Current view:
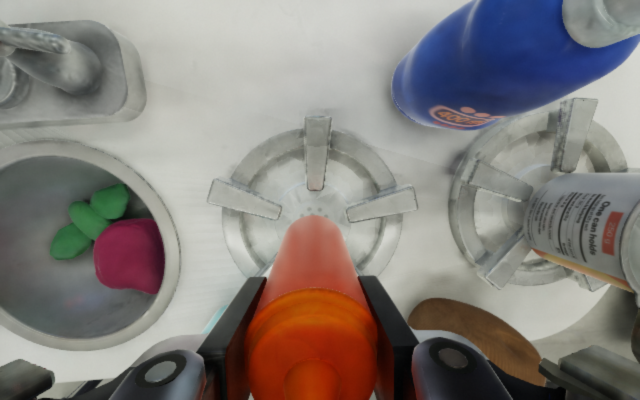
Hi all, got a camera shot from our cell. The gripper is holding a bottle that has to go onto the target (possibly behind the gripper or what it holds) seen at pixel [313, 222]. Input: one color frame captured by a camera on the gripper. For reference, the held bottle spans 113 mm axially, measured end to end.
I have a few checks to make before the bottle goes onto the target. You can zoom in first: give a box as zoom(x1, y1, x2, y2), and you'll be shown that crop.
zoom(200, 120, 480, 400)
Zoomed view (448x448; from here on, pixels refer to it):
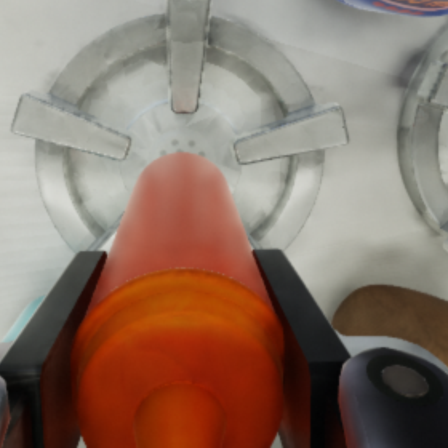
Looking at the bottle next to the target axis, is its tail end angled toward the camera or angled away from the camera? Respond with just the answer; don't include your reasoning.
toward
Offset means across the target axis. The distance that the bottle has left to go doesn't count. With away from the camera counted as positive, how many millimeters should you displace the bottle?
-5.0 mm
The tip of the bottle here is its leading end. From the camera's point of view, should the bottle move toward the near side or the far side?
Toward the near side.
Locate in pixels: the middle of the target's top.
[181, 163]
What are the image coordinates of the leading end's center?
[181, 198]
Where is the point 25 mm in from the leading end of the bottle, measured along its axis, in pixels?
[181, 224]
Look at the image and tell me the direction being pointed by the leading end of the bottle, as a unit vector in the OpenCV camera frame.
[-0.02, -0.13, 0.99]
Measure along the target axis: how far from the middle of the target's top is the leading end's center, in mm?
Unclear when looking along the axis: probably 24 to 43 mm. A look from the side would settle it.
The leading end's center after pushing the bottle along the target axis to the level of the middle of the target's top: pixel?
[180, 174]
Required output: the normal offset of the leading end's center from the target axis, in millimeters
5.1
